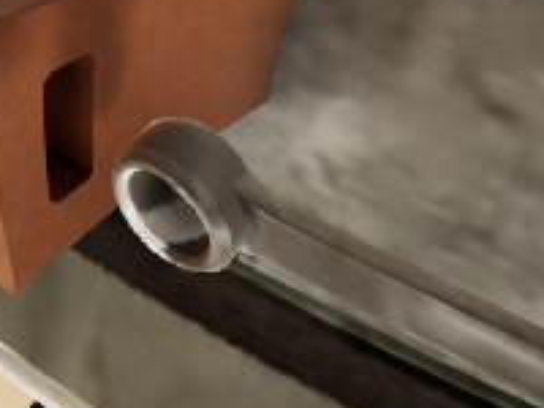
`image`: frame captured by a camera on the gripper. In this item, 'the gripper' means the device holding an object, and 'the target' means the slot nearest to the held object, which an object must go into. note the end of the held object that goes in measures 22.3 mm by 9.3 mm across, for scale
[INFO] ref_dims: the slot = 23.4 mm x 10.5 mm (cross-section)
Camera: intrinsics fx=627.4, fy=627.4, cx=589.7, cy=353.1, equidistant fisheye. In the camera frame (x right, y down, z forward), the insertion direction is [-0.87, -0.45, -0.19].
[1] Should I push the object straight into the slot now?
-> No. Twist the object 12 degrees clockwise, as seen from its rear end. Then slide it straight in.

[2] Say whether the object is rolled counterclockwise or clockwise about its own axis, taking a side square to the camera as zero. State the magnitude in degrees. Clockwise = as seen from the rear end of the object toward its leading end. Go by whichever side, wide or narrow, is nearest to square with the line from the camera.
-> 33 degrees clockwise
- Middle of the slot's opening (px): [69, 131]
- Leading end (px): [128, 167]
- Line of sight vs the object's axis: 56 degrees
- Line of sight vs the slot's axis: 49 degrees
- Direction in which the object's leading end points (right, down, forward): [-0.88, -0.44, -0.19]
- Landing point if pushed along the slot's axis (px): [69, 134]
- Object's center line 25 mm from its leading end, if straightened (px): [260, 240]
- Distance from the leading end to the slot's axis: 0.5 mm
